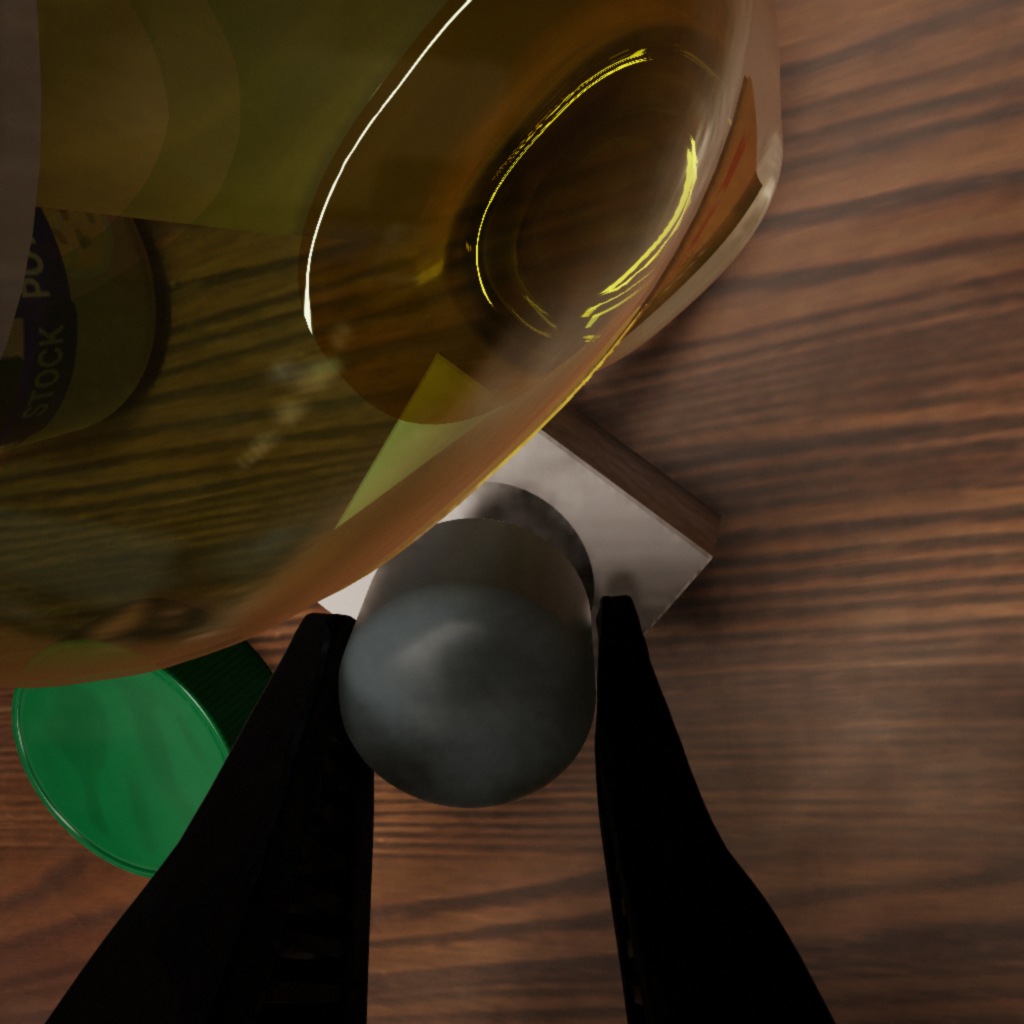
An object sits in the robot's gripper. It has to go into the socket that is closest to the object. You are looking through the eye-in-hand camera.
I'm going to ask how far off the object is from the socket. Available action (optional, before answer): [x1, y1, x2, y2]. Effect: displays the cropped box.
[270, 360, 840, 930]
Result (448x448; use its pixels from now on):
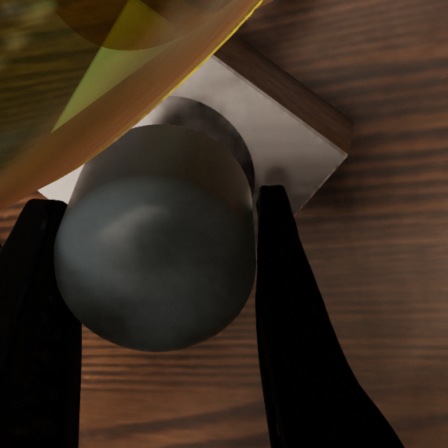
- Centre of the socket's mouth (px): (175, 173)
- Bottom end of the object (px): (163, 205)
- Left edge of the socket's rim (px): (102, 163)
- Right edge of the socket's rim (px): (254, 182)
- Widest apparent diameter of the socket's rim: 161 px
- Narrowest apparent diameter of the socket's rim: 140 px
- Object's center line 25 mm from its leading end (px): (151, 286)
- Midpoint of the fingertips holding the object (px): (158, 209)
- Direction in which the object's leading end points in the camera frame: [0.04, -0.38, 0.93]
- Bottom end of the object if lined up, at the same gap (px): (137, 218)
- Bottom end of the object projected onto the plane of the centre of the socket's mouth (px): (198, 161)
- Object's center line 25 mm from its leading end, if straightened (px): (109, 273)
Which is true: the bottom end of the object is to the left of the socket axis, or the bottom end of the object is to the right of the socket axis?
Right
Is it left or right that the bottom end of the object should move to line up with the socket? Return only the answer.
Left
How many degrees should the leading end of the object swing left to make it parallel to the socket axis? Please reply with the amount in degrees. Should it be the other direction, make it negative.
-15
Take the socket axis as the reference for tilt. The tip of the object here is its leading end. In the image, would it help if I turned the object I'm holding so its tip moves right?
Yes
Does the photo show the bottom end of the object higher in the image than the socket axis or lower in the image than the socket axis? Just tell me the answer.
Higher
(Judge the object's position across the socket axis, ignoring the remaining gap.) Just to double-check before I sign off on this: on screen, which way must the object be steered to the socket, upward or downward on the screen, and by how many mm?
Downward, 3.6 mm
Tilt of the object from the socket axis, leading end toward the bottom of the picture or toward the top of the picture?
Up
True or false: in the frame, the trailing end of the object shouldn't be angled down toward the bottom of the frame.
True
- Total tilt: 16°
